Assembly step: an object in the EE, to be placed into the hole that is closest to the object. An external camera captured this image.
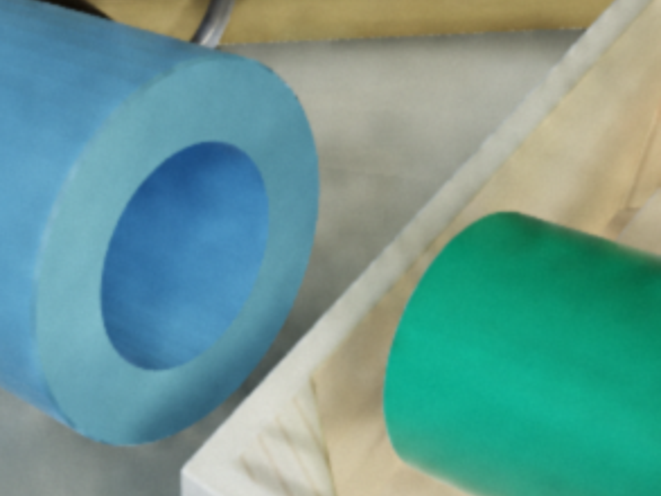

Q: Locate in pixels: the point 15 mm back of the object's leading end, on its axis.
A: x=608, y=396

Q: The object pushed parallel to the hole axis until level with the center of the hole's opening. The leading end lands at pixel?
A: x=167, y=221

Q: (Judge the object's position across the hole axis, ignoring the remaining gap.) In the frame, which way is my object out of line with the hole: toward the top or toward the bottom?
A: top

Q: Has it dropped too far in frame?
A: No

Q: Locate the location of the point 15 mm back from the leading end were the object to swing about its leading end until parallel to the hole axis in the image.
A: x=608, y=398

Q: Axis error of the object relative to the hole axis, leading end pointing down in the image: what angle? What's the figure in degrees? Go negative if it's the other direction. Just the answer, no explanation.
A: 1

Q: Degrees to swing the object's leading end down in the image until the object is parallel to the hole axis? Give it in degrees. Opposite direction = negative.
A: -1

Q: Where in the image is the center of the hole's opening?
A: x=188, y=258

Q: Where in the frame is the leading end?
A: x=465, y=341

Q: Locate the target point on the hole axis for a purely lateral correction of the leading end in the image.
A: x=481, y=381

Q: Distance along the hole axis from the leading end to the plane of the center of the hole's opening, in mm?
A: 41 mm

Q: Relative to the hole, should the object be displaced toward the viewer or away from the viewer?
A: Away from the viewer

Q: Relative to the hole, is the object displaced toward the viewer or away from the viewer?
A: Toward the viewer
